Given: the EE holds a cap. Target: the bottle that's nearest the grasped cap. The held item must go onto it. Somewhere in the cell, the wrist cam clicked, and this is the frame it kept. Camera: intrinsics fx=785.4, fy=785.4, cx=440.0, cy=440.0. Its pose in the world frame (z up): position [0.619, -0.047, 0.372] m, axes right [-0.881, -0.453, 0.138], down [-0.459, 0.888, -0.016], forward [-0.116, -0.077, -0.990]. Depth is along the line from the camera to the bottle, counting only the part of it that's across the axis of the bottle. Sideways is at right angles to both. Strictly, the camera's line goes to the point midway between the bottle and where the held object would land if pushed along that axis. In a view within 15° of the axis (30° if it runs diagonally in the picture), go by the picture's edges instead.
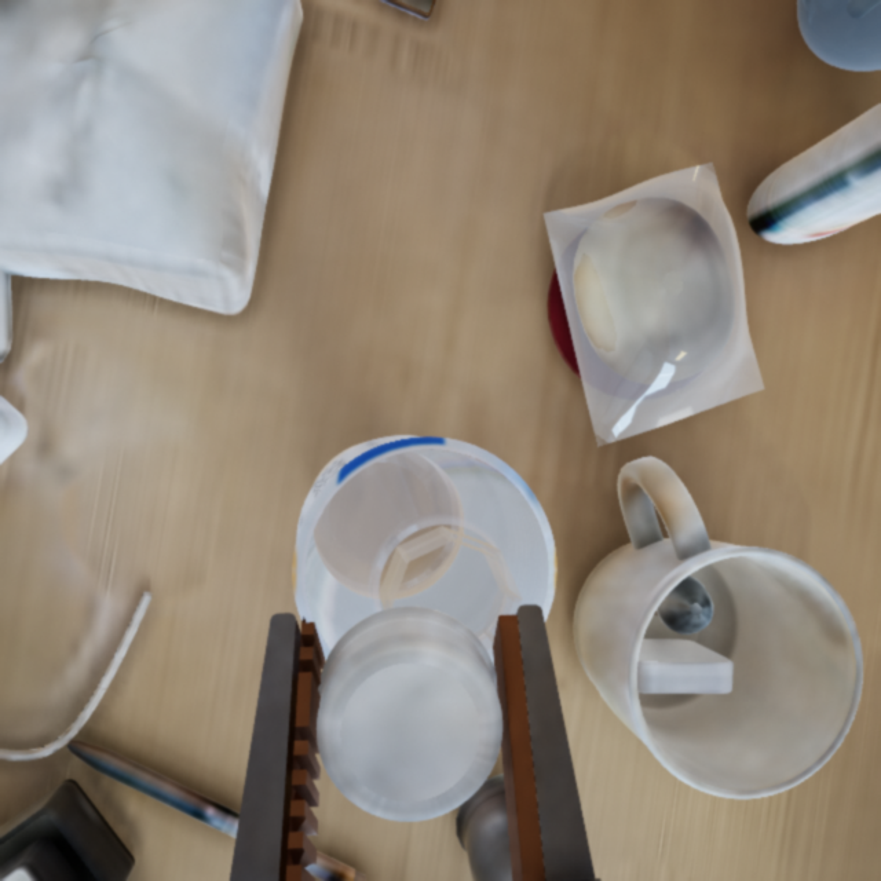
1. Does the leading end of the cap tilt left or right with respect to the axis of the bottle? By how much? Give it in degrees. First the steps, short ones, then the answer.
Leading end at [408, 695]
10 mm back along its center line: [409, 715]
If it were straight, that would be at [414, 714]
The difference has a component of 5.2 px left
At about 6.51 px/mm, that's 5.2 / 6.51 = 0.8 mm
Its back end leans asin(0.8 / 10) = 5° that way, so its leading end points right
So: Right, 5°
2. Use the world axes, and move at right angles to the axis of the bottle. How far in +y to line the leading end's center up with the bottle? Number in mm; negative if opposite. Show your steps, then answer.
Move right ≈ 14.0 mm, along [-0.58, -0.81, 0.00]
Move away from the camera ≈ -9.0 mm, along [-0.81, 0.58, 0.00]
y: 14.0 × -0.81 + -9.0 × 0.58 = -16.6 mm
So: -16.6
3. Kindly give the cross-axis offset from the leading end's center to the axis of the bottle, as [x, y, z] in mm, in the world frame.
[-0.8, -16.6, 0.0]
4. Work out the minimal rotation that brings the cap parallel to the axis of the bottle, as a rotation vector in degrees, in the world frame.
[3, -4, 0]
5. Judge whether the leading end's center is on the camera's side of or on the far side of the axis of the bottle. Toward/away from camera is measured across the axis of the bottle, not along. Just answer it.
Far side
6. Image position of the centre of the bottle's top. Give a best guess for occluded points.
[453, 603]
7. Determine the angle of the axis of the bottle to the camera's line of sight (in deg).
14°
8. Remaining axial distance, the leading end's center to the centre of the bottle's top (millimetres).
Can't tell exactly when looking along the axis: roughly 0 to 9 mm. A side view would settle it.
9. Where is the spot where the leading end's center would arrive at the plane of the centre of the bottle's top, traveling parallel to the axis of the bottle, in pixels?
[406, 687]
